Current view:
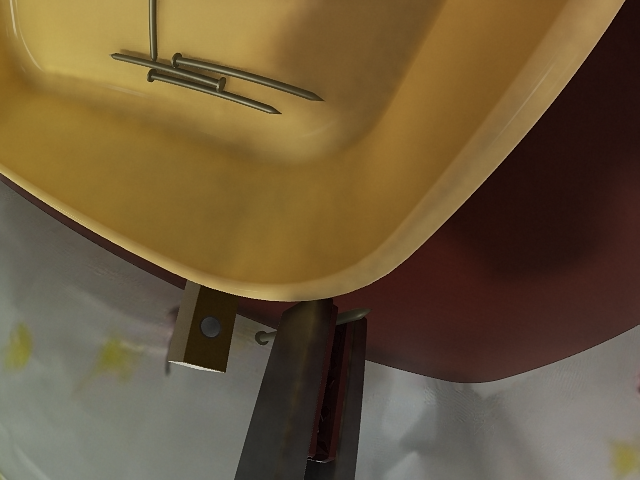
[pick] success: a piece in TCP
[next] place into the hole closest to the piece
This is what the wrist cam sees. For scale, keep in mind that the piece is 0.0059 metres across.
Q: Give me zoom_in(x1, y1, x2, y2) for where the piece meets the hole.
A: zoom_in(170, 280, 300, 410)
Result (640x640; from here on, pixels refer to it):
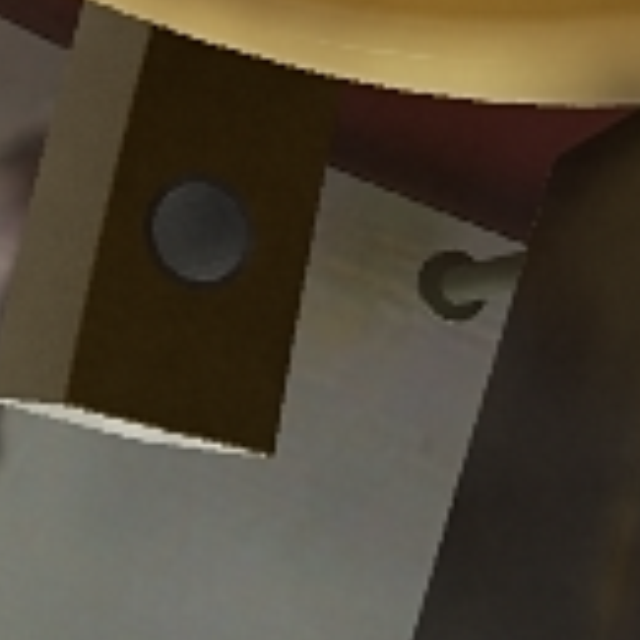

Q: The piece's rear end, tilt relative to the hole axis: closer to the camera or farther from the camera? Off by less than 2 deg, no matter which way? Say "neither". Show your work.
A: Leading end at (450, 287)
10 mm back along its center line: (507, 274)
If it were straight, that would be at (508, 276)
The difference has a component of 0.0 px farther from the camera
At about 11.54 px/mm, that's 0.0 / 11.54 = 0.0 mm
Its rear end leans asin(0.0 / 10) = 0° that way
Answer: neither

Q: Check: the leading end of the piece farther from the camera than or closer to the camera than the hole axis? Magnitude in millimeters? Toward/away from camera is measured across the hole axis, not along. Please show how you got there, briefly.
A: Leading end at (450, 287), hole at (200, 231)
Gap along the axis ≈ 26.2 mm
Pushed straight in, it lands at (332, 307)
Its miss has a component of 107.5 px farther from the camera
Scale that way ≈ 9.65 px/mm
Offset = 107.5 / 9.65 = 11.1 mm
Answer: 11.1 mm farther
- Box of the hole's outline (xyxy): [152, 183, 246, 281]
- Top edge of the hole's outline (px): (187, 183)
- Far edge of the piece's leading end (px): (481, 277)
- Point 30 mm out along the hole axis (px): (310, 191)
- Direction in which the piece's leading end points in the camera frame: [-0.60, 0.38, 0.71]
